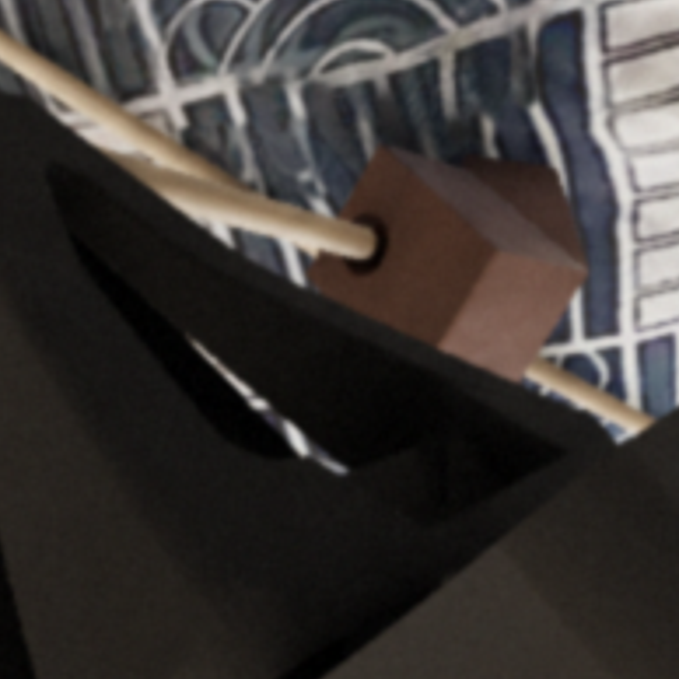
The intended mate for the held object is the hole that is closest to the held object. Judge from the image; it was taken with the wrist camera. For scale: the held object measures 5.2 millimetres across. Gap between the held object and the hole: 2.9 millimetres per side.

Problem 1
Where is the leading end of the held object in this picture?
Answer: [365, 243]
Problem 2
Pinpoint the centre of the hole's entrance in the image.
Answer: [364, 244]
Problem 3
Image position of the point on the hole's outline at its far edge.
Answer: [343, 239]
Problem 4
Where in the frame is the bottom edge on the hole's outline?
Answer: [357, 276]
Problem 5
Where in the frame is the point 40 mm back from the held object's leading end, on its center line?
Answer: [178, 190]
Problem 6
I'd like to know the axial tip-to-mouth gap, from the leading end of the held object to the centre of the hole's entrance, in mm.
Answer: 2.4 mm
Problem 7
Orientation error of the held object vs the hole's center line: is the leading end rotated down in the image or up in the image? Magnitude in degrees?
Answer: Down, 1 degree
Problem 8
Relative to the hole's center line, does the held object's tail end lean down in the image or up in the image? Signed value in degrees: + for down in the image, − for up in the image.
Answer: -1
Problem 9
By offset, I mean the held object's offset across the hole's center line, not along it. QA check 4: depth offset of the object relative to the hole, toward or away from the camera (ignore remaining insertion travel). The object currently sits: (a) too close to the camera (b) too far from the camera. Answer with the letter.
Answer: a
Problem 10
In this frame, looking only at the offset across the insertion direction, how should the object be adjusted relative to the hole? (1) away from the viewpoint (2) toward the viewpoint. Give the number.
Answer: 1
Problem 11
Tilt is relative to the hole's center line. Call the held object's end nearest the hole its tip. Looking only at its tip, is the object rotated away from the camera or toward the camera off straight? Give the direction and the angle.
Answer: Away from the camera, 7°
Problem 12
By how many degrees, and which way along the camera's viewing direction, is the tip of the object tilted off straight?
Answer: 7° away from the camera
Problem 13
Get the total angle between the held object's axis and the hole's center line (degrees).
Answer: 8 degrees
